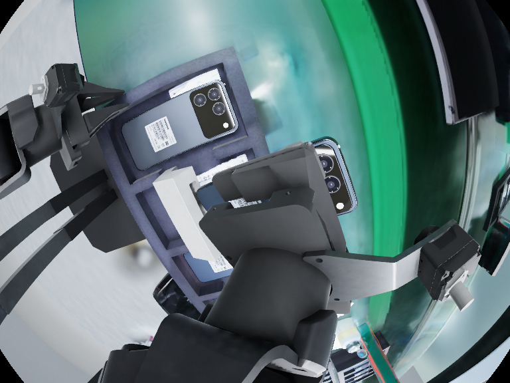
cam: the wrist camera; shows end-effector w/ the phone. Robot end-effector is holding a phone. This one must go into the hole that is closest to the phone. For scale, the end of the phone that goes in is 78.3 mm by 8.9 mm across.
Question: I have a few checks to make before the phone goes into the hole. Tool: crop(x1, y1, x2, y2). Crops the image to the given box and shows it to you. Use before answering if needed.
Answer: crop(190, 100, 420, 330)
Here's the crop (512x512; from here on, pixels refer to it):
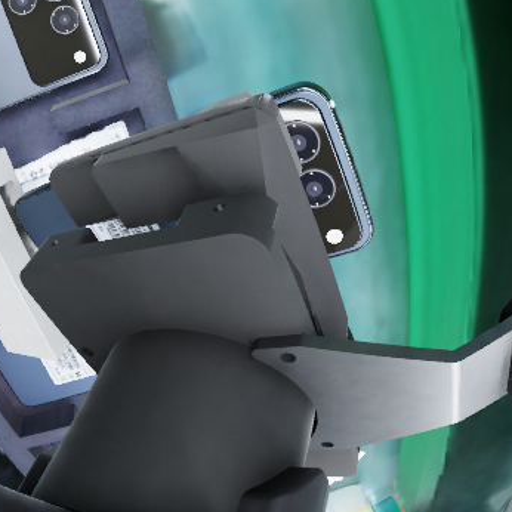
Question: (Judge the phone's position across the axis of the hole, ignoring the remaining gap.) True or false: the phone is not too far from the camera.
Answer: False
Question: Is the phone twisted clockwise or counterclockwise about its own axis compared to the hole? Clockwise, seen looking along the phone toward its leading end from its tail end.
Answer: counterclockwise
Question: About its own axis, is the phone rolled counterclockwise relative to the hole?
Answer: yes
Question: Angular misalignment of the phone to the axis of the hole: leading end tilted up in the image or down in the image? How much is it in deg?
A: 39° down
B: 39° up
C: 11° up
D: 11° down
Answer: D
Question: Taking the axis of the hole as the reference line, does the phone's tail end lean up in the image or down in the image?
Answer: up
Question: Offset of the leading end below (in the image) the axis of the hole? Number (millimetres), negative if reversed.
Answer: 4.5
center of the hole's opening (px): (35, 250)
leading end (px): (50, 258)
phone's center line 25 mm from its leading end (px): (85, 248)
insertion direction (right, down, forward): [-0.85, 0.08, 0.53]
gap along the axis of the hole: 4.8 mm
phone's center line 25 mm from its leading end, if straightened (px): (86, 258)
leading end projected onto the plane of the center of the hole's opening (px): (44, 258)
